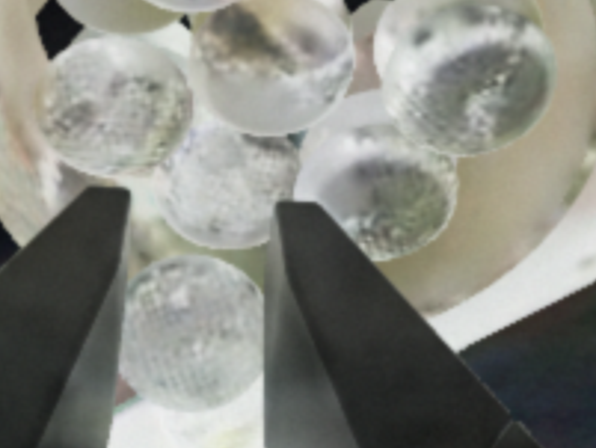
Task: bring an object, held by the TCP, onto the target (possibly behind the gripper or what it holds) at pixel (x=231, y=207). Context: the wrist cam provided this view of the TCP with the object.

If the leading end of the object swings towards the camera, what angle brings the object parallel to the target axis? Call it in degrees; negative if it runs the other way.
22
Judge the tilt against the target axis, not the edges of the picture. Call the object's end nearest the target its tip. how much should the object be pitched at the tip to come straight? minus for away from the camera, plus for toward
+22°
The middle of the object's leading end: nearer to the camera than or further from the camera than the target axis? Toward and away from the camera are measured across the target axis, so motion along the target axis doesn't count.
Further
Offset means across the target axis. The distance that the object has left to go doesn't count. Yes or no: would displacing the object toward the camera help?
Yes
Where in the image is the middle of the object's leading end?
(190, 329)
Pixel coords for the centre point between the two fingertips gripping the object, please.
(190, 241)
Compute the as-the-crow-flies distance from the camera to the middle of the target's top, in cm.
11.4 cm
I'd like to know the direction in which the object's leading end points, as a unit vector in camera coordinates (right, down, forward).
[0.01, -0.17, 0.99]
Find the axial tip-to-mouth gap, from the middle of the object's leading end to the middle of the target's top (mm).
8 mm
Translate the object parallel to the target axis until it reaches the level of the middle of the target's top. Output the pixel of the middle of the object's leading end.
(189, 270)
